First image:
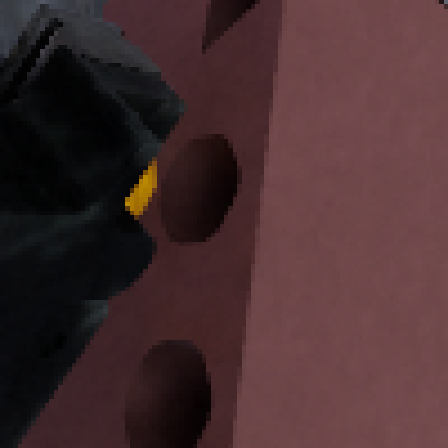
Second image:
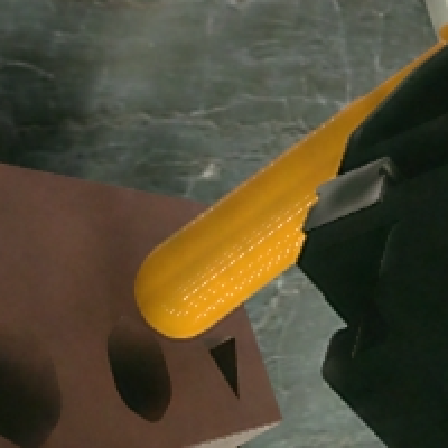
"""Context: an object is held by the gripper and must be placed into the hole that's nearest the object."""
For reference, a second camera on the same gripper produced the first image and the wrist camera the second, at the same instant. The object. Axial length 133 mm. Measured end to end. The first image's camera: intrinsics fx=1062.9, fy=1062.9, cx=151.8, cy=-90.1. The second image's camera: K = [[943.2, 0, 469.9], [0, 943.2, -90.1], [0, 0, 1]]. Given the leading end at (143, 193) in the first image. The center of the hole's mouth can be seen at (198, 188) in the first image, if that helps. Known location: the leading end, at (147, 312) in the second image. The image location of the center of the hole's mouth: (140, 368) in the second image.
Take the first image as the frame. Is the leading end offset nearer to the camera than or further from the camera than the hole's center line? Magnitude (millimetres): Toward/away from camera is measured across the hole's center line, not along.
6.4 mm further
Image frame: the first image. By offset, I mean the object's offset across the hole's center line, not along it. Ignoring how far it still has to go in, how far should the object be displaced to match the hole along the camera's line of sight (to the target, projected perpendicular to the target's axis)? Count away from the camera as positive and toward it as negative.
-6.4 mm
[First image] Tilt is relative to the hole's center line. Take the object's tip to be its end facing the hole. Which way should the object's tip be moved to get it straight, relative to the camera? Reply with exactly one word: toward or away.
away
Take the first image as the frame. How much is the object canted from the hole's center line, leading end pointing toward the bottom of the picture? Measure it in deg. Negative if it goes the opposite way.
1
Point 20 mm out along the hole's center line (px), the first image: (104, 146)
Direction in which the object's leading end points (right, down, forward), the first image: [0.81, 0.47, 0.36]
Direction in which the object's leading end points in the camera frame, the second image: [-0.80, 0.58, -0.13]
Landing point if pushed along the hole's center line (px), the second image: (123, 326)
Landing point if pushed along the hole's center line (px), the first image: (164, 202)
